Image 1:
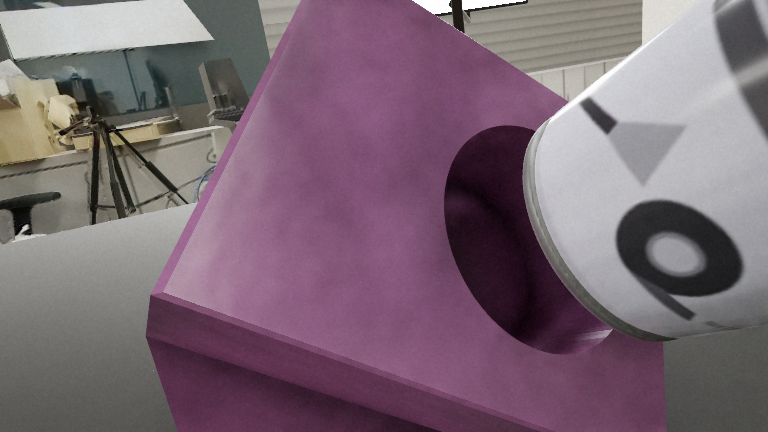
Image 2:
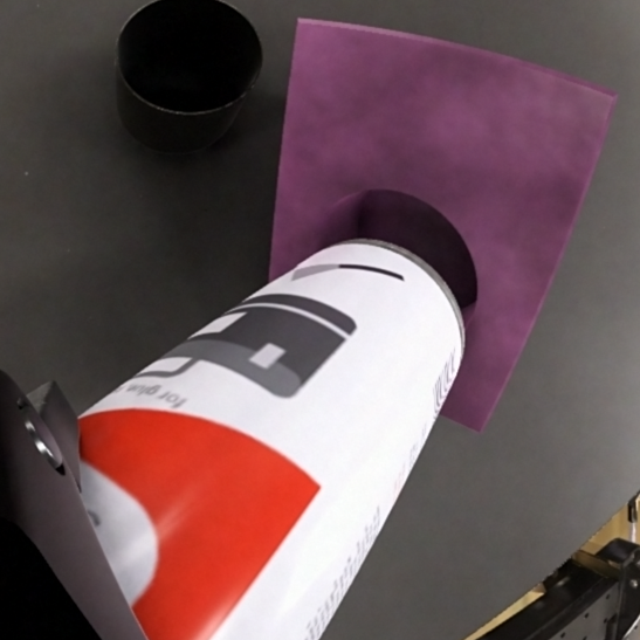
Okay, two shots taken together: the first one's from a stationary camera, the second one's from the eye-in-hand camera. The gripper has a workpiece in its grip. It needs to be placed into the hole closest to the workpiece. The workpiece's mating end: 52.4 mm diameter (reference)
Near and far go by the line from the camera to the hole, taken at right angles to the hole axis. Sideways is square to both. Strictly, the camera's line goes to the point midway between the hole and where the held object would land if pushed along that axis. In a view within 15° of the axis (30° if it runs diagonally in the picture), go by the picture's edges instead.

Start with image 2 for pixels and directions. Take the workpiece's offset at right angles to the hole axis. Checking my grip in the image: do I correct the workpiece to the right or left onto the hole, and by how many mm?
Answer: Left, 7 mm

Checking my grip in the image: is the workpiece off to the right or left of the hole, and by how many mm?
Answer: Right, 7 mm

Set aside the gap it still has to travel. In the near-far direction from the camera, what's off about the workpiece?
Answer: It's too far from the camera.

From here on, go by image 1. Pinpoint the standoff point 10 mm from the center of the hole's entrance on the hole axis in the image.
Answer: [579, 216]

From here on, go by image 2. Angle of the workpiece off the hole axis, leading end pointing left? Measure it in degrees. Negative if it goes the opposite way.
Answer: 1

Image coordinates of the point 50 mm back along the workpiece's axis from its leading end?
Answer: [278, 436]

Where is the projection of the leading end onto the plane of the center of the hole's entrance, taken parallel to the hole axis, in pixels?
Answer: [390, 310]

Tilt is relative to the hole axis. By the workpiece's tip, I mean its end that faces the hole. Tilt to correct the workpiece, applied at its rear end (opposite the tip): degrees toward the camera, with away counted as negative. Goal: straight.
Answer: -4°

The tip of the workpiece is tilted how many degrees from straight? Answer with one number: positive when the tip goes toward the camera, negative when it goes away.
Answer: -4°

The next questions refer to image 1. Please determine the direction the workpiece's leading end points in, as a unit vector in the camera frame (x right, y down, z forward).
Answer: [-0.41, 0.38, 0.83]

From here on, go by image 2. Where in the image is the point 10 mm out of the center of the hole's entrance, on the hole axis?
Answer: [372, 293]

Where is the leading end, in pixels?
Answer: [373, 328]

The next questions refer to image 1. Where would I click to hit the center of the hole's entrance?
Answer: [544, 231]

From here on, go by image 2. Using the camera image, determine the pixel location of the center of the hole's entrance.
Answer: [387, 280]

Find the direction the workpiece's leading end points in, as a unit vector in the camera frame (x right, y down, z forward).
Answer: [0.42, -0.43, 0.80]

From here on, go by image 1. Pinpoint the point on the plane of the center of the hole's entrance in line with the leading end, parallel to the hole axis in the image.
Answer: [574, 234]

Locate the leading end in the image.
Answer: [618, 218]

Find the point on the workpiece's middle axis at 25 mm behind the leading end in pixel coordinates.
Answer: [740, 163]

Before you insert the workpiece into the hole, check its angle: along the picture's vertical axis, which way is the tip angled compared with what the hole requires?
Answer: Down

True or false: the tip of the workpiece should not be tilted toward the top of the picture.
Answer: False
